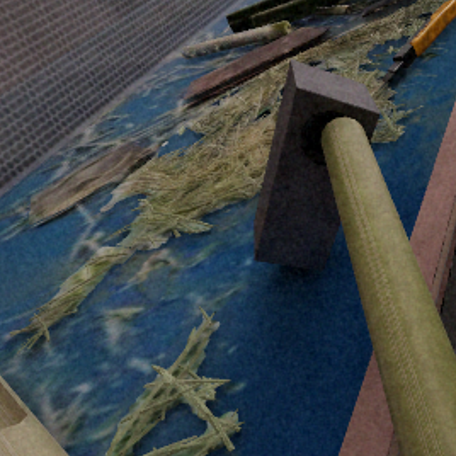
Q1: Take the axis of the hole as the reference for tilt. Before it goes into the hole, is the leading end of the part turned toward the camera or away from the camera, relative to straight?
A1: toward
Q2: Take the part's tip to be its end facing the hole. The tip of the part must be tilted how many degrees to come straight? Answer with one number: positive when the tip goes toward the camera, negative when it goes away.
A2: -3.0°
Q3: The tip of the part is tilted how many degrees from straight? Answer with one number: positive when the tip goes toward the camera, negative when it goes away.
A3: +3.0°
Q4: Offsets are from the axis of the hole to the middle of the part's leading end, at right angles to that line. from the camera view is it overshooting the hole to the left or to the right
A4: to the right
